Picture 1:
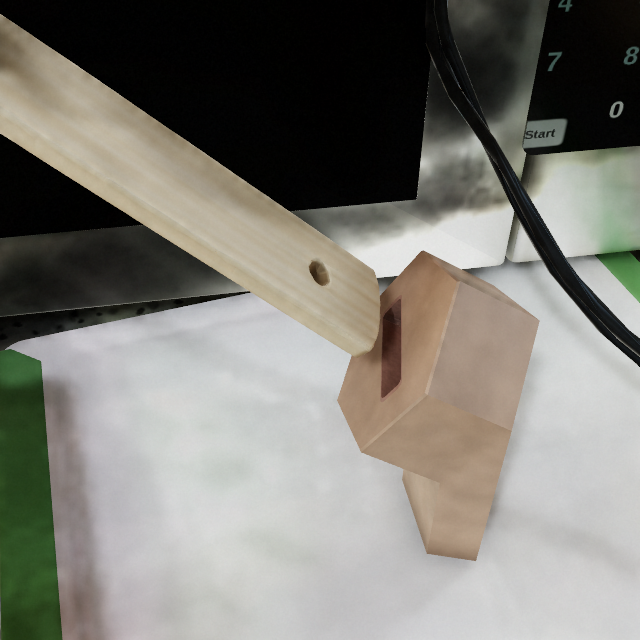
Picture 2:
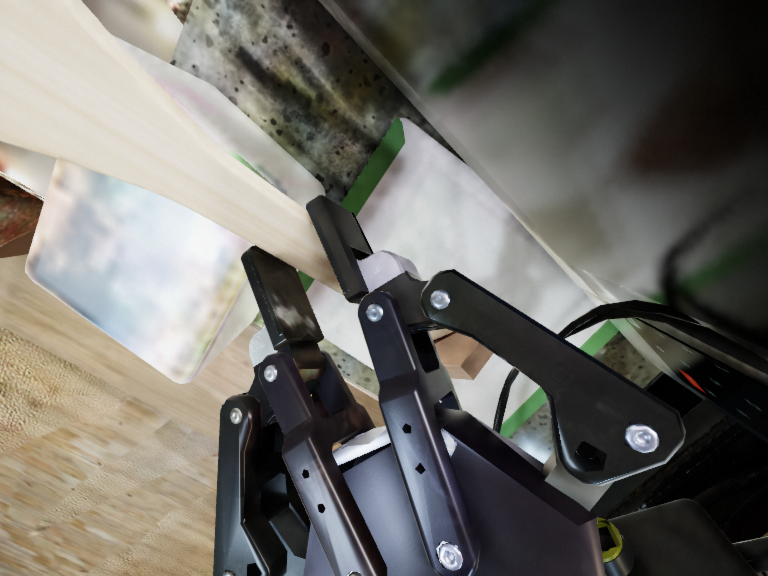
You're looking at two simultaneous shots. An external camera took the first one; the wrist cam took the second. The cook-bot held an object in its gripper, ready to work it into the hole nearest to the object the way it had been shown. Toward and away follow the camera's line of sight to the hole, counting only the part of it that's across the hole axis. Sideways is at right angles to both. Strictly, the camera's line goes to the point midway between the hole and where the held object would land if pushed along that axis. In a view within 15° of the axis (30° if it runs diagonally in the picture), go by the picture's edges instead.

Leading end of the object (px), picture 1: (374, 318)
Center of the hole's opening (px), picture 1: (391, 346)
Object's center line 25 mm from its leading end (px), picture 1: (304, 272)
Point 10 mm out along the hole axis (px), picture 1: (360, 332)
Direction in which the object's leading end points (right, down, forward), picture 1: [0.73, 0.46, 0.50]
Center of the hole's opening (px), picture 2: (446, 331)
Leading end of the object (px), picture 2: (444, 331)
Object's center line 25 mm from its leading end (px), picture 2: (430, 322)
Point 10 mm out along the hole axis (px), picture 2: (440, 325)
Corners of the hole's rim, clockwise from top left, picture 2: (426, 336), (462, 317), (467, 326), (429, 346)
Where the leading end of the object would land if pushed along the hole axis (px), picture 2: (450, 337)
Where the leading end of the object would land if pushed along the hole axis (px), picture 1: (403, 331)
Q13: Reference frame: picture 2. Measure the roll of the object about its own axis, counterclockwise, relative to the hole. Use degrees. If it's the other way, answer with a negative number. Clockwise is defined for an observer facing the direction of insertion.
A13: -5
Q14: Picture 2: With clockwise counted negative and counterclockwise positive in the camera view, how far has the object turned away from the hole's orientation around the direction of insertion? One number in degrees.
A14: -5°
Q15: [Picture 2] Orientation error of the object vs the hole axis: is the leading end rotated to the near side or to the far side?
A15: Far side
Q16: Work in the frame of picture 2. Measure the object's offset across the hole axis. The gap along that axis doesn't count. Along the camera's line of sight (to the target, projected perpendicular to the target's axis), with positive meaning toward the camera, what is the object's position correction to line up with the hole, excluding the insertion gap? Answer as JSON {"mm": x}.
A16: {"mm": -6}
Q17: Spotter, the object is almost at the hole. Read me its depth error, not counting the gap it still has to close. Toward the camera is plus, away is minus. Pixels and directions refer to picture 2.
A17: +6 mm
